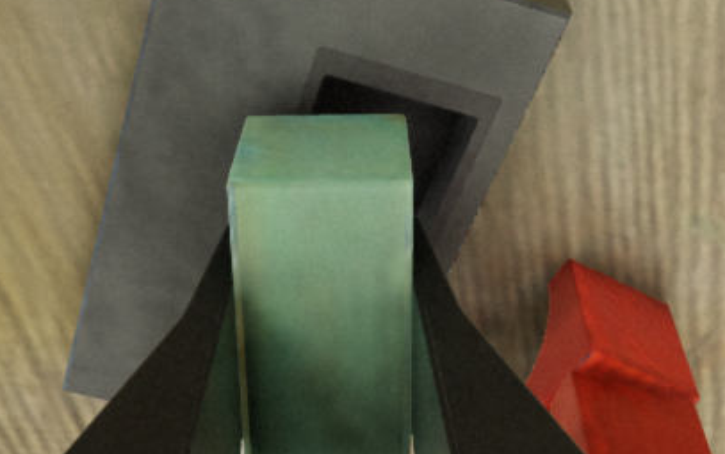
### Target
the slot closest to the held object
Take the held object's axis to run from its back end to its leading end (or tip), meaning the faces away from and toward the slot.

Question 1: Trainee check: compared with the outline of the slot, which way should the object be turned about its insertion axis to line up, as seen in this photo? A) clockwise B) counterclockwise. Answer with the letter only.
A
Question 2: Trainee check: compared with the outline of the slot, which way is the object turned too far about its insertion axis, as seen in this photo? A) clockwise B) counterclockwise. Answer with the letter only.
B
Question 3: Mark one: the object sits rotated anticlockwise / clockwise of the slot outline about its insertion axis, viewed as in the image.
anticlockwise
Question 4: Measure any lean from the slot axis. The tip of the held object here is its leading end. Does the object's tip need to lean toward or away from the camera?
It needs to lean toward the camera.
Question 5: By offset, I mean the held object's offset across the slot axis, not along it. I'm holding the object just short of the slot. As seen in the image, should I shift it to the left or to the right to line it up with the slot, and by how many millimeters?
To the right, 4.3 mm
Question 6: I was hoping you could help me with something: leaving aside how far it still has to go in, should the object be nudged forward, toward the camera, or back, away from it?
forward
